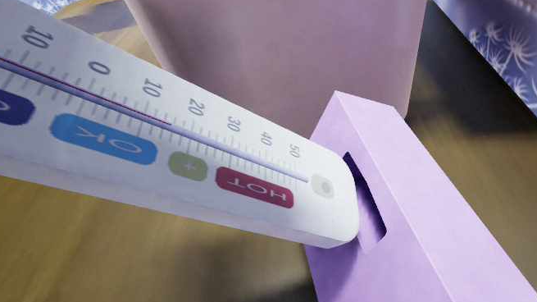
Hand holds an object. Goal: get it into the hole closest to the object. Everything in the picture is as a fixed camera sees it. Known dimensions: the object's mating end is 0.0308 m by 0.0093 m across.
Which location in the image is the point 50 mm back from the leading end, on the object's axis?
(208, 154)
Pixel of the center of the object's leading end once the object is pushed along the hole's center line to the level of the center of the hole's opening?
(355, 205)
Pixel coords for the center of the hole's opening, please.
(356, 197)
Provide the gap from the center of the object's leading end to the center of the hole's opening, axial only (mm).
2.9 mm
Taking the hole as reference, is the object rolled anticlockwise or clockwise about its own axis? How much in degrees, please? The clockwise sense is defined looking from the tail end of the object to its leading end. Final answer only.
Clockwise, 17°
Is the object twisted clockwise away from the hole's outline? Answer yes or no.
Yes
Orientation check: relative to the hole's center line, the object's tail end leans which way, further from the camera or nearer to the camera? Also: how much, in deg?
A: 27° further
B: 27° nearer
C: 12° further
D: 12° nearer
D
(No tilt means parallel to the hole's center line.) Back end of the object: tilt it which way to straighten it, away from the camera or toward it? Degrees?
Away from the camera, 12°
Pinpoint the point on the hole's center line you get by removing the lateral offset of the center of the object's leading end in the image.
(349, 196)
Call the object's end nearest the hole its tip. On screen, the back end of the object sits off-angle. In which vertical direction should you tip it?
Down
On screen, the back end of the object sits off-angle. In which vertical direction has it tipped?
Up
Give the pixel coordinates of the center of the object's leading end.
(348, 204)
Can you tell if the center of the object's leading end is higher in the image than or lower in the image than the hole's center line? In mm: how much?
Lower, 2.5 mm
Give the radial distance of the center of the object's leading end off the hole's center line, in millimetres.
2.5 mm
